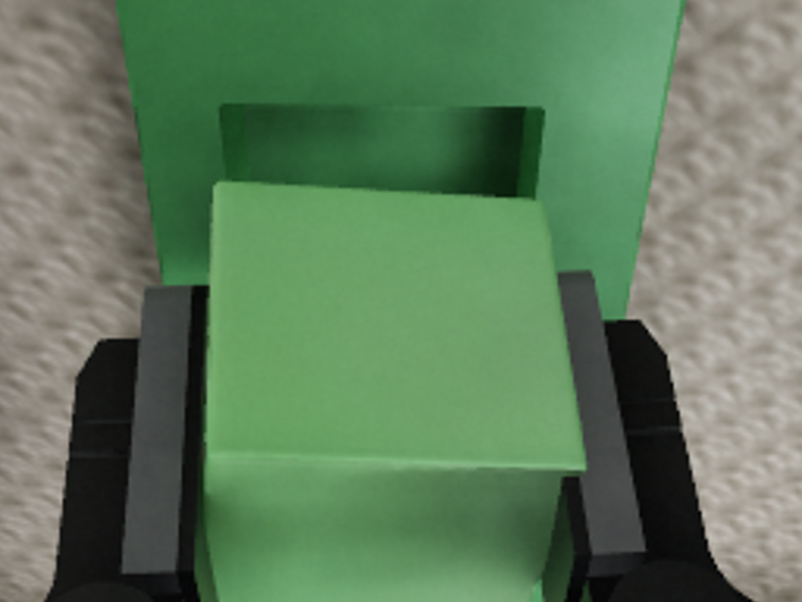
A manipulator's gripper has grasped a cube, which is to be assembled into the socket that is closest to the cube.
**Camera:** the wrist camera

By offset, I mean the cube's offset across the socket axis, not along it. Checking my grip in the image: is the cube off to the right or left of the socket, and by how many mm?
Left, 2.0 mm
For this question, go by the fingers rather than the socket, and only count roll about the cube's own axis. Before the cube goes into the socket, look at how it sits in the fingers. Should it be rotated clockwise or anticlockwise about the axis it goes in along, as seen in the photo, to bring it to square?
It should be rotated anticlockwise.
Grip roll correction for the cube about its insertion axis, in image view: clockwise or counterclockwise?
counterclockwise
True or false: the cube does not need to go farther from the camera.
False
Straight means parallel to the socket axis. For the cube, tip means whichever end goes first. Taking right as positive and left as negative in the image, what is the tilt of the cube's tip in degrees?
-4°
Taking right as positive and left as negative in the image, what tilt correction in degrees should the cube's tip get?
4°
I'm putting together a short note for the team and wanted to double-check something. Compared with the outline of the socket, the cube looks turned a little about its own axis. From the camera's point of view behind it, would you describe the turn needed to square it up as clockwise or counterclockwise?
Counterclockwise
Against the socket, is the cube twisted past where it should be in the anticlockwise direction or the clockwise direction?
clockwise
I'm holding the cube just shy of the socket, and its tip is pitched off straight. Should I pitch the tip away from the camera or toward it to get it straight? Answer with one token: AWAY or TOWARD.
AWAY
